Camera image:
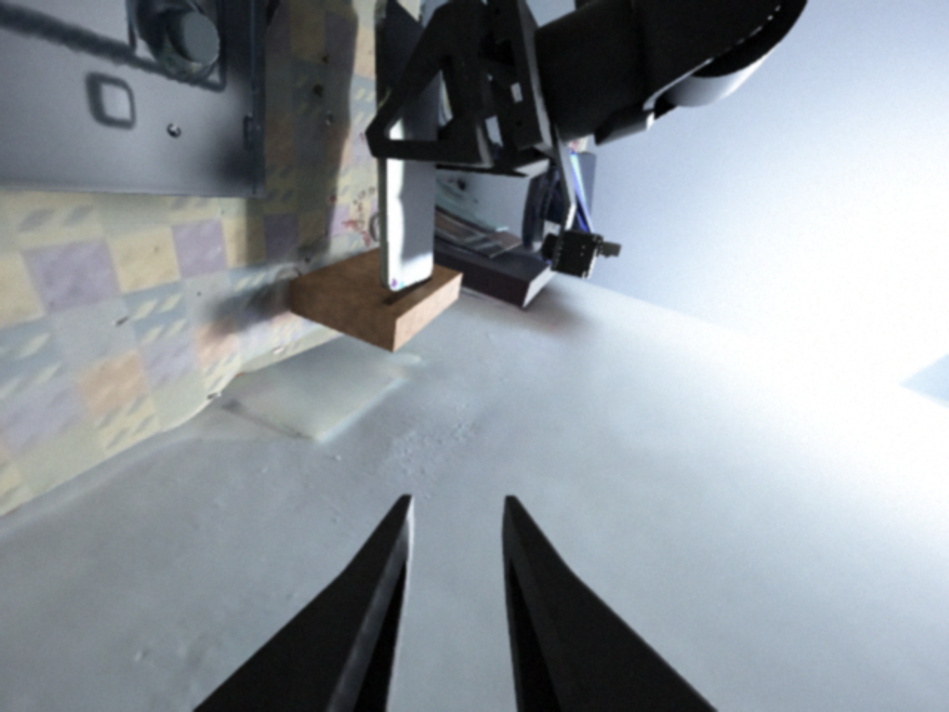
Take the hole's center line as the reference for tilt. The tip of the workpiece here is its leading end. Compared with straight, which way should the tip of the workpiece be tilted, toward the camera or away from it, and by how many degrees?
Away from the camera, 9°
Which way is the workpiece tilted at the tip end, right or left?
Right
